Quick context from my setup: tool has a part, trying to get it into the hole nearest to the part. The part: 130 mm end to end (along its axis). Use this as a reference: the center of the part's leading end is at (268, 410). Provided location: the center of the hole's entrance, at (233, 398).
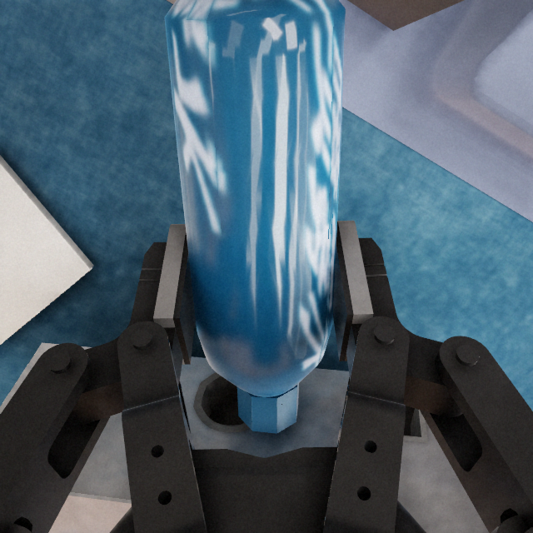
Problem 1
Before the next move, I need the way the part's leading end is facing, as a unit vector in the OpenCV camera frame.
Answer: [0.02, 0.87, 0.49]
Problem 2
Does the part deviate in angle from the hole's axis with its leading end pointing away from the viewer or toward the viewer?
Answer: toward
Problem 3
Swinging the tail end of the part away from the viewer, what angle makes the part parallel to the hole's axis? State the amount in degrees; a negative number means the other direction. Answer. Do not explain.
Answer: -9
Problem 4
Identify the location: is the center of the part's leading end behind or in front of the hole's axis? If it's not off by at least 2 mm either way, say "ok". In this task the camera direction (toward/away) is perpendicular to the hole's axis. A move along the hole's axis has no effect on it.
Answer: in front
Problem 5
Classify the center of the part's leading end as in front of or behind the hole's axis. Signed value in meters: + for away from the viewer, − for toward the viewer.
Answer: -0.0080
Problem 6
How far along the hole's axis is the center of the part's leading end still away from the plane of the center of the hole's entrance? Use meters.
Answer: 0.0018 m
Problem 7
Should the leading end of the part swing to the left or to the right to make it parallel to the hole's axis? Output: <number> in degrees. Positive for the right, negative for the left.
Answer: +1
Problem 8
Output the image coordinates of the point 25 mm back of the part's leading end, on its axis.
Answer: (267, 355)
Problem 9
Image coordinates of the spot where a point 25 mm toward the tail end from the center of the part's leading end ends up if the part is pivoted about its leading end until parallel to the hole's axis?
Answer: (267, 363)
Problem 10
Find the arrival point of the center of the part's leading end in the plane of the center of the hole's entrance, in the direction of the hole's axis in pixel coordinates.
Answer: (268, 413)
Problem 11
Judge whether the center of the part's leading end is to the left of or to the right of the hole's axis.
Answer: right
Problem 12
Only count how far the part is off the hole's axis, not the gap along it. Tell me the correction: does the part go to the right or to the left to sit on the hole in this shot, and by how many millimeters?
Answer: To the left, 12.5 millimeters
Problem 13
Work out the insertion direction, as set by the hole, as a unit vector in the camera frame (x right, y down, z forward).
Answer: [0.02, 0.78, 0.62]
